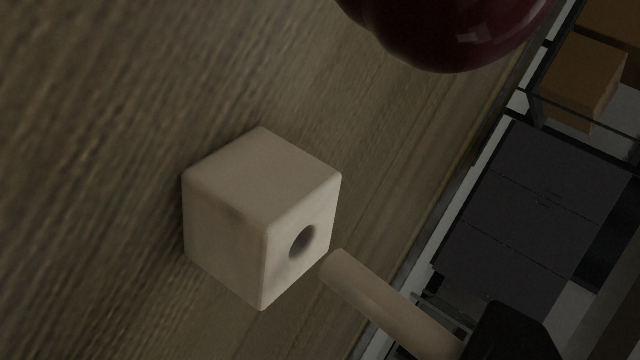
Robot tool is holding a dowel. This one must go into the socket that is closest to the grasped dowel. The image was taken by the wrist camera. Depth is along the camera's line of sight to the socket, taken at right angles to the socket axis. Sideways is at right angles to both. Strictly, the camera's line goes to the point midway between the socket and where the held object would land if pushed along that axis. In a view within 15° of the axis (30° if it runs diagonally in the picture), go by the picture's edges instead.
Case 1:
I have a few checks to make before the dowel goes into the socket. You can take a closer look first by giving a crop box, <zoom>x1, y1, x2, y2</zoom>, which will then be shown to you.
<zoom>200, 130, 430, 360</zoom>
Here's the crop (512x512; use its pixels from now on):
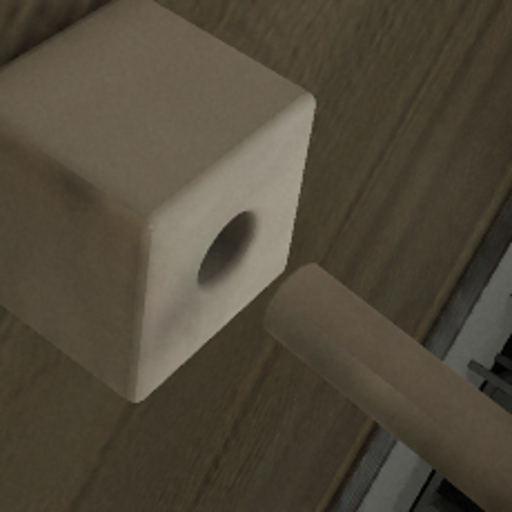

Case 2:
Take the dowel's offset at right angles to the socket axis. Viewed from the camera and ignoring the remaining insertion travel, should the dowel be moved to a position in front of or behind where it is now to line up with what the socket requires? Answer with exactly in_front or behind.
behind

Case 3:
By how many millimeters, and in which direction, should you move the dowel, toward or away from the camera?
3.5 mm away from the camera

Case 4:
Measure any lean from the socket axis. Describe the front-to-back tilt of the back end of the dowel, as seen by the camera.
Leaning toward the camera

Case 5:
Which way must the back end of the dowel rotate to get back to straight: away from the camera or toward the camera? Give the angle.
Away from the camera, 2°

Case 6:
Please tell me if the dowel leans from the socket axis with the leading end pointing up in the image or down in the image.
up

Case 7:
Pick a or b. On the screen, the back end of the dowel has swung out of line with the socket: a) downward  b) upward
a

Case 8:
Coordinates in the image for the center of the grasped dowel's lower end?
(289, 295)

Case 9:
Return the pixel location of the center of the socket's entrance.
(229, 252)

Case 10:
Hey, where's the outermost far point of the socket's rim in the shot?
(243, 261)

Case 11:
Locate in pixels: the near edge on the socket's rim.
(215, 242)

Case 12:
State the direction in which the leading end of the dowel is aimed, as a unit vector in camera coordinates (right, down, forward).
[-0.73, -0.52, 0.44]

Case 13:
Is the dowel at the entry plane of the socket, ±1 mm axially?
no

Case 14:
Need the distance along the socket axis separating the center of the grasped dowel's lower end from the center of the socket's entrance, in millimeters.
9.8

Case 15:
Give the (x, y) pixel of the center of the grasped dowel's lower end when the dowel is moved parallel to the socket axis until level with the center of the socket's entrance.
(218, 248)

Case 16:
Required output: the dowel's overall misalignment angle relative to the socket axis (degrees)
5
